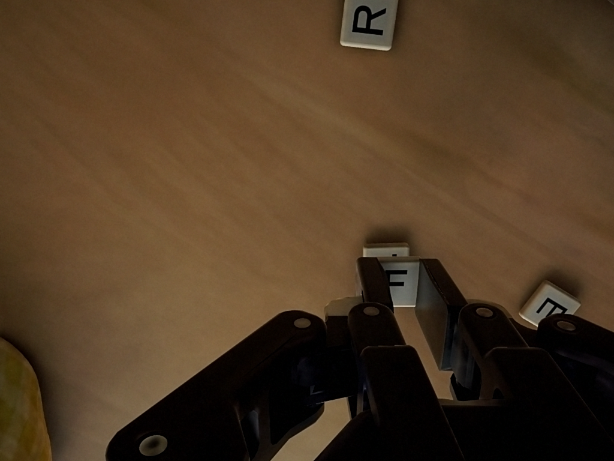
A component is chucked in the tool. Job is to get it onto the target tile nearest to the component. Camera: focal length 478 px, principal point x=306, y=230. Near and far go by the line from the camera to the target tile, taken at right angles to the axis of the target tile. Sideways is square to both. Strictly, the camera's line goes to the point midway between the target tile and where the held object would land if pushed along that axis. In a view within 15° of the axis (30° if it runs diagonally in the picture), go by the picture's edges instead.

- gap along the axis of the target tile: 23.4 mm
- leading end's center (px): x=393, y=279
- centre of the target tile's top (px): x=386, y=267
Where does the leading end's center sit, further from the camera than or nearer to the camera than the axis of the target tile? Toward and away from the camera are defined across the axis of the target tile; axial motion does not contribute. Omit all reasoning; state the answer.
nearer
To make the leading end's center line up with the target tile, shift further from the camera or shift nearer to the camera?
further
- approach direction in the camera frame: [0.00, -0.28, 0.96]
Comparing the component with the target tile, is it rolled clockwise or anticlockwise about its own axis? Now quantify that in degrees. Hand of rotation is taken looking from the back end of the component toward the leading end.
1 deg clockwise
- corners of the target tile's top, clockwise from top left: x=363, y=246, x=410, y=244, x=408, y=288, x=363, y=289
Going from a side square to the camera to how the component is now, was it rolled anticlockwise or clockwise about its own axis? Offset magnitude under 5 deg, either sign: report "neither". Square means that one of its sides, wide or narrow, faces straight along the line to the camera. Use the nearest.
clockwise
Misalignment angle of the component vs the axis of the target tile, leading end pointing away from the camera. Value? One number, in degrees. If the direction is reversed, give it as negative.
-4
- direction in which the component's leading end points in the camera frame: [0.00, -0.35, 0.94]
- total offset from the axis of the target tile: 4.4 mm
